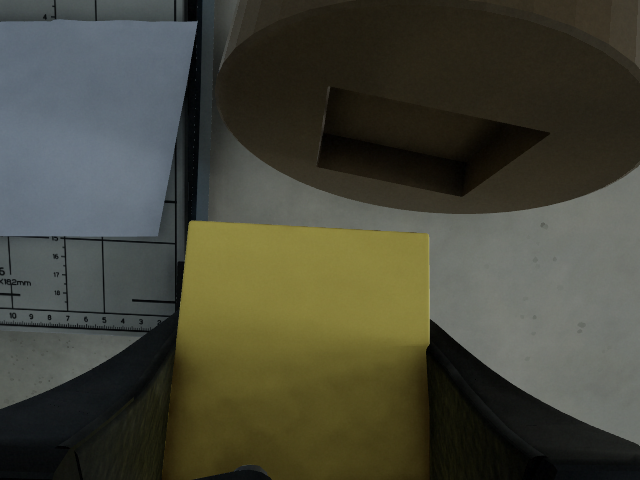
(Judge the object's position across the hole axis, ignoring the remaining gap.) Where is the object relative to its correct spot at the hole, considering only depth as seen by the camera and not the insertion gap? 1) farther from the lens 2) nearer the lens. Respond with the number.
2

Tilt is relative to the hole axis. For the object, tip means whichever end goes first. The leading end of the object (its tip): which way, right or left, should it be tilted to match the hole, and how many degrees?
Right, 9°

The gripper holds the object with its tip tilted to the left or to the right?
The tip is tilted to the left.

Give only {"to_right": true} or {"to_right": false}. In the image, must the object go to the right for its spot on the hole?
{"to_right": true}

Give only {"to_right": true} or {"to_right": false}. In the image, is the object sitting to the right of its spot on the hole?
{"to_right": false}

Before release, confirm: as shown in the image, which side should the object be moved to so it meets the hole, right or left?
Right
